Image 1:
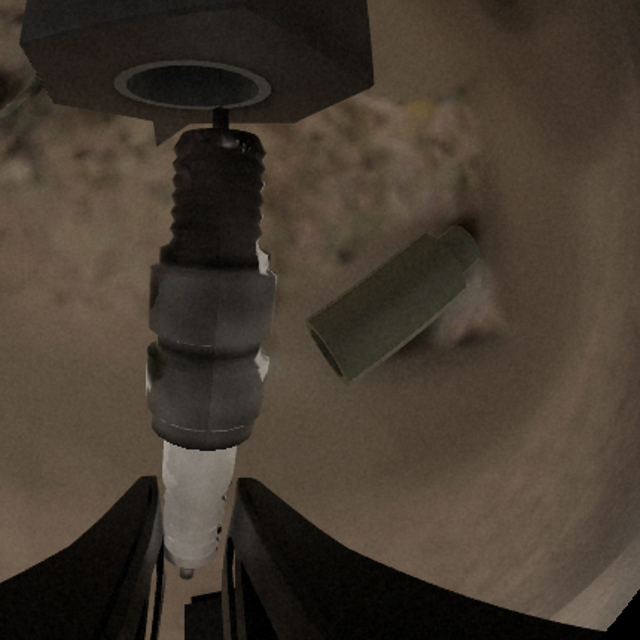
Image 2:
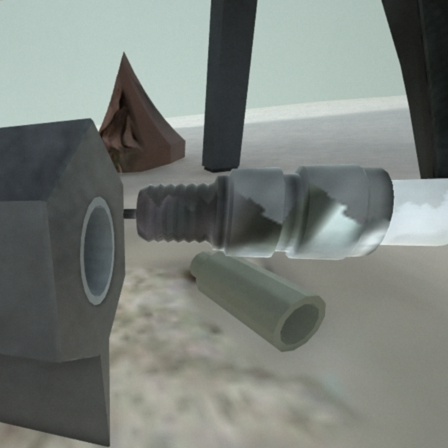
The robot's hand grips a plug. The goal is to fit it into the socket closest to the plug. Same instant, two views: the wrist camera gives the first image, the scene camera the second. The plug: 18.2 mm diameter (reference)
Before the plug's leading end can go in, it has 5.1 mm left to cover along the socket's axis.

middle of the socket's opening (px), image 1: (192, 89)
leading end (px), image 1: (221, 106)
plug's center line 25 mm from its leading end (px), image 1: (213, 278)
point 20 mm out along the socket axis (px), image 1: (187, 207)
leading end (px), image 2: (122, 213)
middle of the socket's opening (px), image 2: (100, 251)
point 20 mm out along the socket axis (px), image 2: (184, 254)
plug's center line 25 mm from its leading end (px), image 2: (235, 213)
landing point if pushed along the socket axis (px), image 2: (101, 214)
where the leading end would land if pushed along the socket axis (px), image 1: (221, 74)
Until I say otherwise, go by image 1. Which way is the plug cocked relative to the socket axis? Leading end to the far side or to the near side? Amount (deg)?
near side, 0.3°
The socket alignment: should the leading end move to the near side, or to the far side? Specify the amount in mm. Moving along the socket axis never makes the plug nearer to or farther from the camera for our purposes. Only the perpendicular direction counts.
far side, 8.0 mm
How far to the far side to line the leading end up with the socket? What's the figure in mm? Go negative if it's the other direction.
8.0
